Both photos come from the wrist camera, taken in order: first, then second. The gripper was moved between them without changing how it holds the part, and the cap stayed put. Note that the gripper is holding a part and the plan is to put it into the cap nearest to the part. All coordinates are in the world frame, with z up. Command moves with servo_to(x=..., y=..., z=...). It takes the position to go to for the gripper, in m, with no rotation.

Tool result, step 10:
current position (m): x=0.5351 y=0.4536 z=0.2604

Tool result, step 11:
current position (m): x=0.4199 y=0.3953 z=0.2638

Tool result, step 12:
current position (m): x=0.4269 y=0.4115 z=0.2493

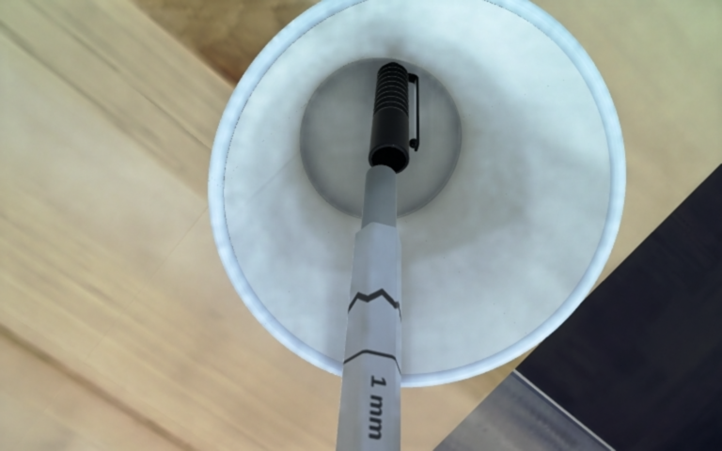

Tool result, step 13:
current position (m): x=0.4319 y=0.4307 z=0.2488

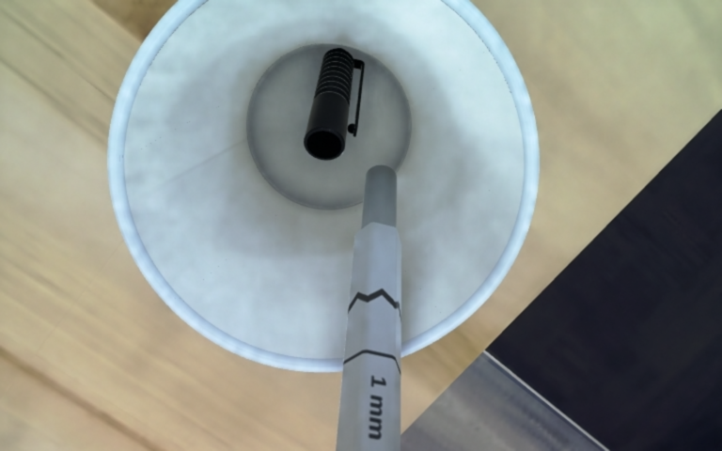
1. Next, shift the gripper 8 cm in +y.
servo_to(x=0.4319, y=0.5107, z=0.2488)
